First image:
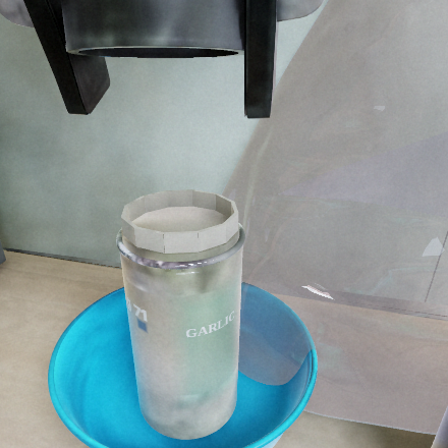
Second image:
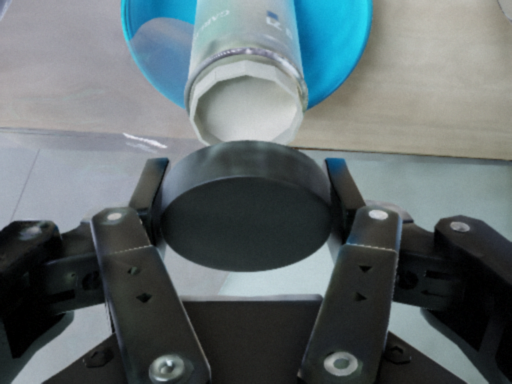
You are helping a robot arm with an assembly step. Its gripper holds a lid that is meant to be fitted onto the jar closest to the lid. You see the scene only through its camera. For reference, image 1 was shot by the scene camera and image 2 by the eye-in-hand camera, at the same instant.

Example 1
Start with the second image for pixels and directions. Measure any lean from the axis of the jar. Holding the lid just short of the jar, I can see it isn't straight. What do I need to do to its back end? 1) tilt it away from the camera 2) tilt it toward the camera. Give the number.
2
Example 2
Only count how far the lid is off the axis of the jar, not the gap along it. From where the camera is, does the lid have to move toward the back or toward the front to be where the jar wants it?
back
